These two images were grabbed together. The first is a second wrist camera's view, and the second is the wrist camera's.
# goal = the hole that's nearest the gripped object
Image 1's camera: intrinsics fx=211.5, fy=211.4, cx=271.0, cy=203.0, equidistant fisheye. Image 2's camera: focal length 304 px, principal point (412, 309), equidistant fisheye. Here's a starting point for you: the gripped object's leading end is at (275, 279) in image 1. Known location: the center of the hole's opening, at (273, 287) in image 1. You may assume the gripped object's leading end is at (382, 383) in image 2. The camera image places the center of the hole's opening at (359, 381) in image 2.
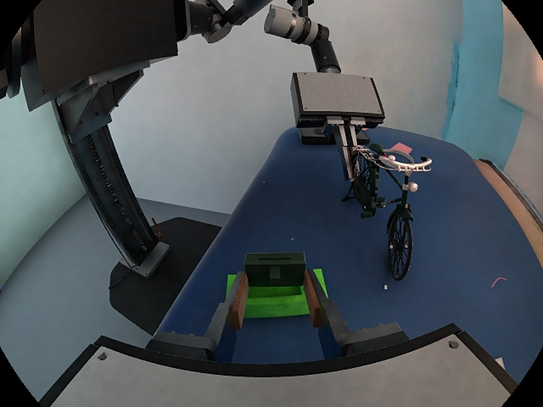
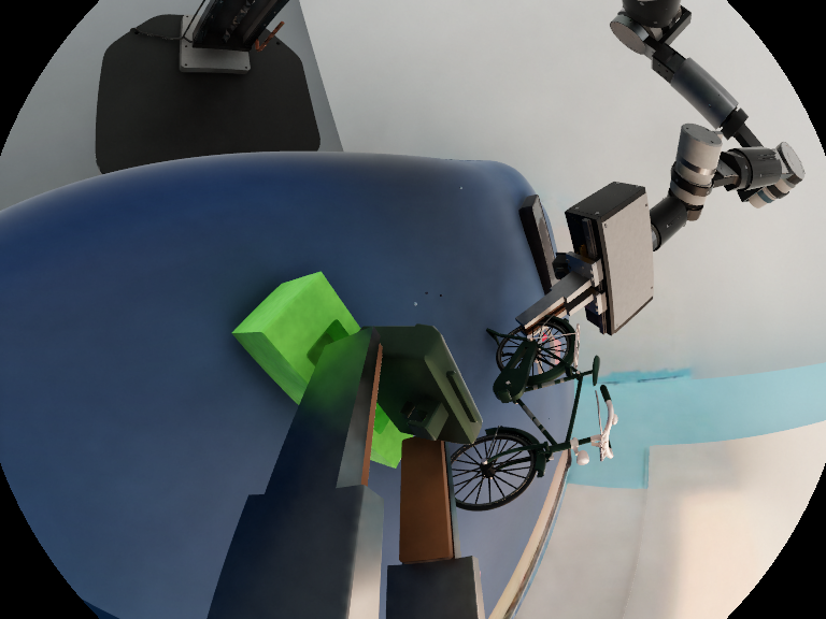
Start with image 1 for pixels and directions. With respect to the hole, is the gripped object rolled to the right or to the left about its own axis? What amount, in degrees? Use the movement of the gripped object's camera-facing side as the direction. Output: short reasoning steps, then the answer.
Across its leading end, its midline runs from (249, 279) to (302, 279)
Matched to the hole, that would run from (248, 281) to (302, 277)
So it's rolled about 3° to the left
Answer: left, 3°
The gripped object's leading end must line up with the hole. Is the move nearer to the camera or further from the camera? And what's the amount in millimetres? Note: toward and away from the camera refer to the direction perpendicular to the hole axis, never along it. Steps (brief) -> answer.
Image 1: leading end at (275, 279), hole at (273, 287)
Image 2: leading end at (382, 383), hole at (359, 381)
Let g be the gap along the axis, d the offset away from image 1's camera, and s the offset to the right in image 1
s ≈ 2.3 mm
In image 1 it looks 6.0 mm out along the axis: 0.48 g + 0.88 d - 0.01 s = 6.0
In image 2 it looks -0.4 mm across the axis (down is positive): -0.83 d + 0.56 s = -0.4
Solving: g = 8.8 mm, d = 2.0 mm
Answer: nearer, 2.0 mm
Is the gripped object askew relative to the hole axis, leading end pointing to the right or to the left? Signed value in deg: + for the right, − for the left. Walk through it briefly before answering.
Leading end at (275, 279)
30 mm back along its center line: (274, 257)
If it were straight, that would be at (274, 257)
The difference has a component of 0.2 px to the right
At about 1.48 px/mm, that's 0.2 / 1.48 = 0.1 mm
Its tail end leans asin(0.1 / 30) = 0° that way
Answer: 0
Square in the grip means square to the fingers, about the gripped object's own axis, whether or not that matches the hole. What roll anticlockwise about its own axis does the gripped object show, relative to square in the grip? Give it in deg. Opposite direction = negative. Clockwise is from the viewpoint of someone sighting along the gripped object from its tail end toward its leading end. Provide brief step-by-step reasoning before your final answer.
Across its leading end, its midline runs from (249, 279) to (302, 279)
Square in the fingers, that would run from (249, 280) to (302, 278)
So it's rolled about 2° clockwise
Answer: -2
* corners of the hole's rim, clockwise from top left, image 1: (245, 279), (300, 276), (303, 294), (244, 298)
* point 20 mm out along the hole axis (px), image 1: (272, 274)
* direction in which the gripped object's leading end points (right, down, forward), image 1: [0.04, 0.78, 0.62]
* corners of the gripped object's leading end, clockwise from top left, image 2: (363, 324), (416, 406), (400, 433), (338, 352)
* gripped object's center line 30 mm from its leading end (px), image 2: (458, 391)
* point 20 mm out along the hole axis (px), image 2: (401, 387)
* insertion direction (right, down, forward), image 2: [-0.79, 0.08, 0.61]
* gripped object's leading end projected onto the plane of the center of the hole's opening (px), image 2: (365, 381)
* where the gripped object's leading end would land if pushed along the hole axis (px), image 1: (276, 285)
